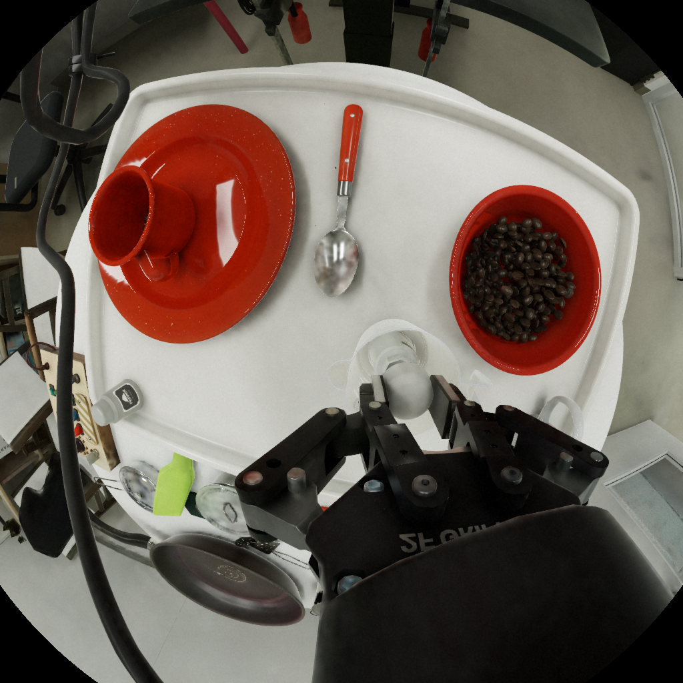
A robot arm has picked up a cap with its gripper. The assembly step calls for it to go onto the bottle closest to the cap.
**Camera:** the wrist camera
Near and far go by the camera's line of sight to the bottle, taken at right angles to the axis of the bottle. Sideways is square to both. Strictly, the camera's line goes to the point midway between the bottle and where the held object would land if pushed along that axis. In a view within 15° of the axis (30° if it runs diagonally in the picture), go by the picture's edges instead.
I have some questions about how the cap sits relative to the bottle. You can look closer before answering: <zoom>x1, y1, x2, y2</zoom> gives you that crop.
<zoom>350, 300, 490, 440</zoom>
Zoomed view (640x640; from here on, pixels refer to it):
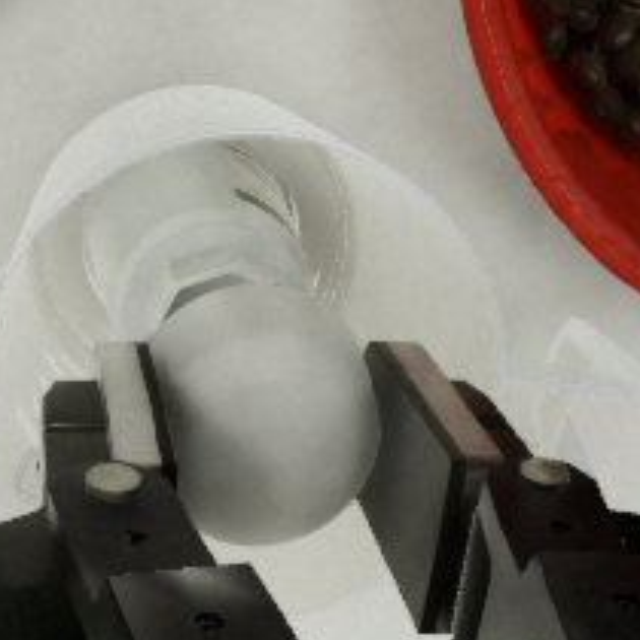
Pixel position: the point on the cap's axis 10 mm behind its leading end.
(261, 433)
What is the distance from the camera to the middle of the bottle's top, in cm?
21.5 cm
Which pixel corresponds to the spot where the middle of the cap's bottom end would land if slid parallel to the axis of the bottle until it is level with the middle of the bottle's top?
(214, 298)
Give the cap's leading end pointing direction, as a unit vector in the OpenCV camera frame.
[0.04, -0.26, 0.96]
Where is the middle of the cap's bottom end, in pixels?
(248, 400)
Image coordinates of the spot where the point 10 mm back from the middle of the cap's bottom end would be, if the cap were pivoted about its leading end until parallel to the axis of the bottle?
(259, 432)
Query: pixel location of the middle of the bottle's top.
(224, 341)
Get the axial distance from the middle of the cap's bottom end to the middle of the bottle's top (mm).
41
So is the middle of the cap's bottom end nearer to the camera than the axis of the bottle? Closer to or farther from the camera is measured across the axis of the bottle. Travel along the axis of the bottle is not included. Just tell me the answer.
yes
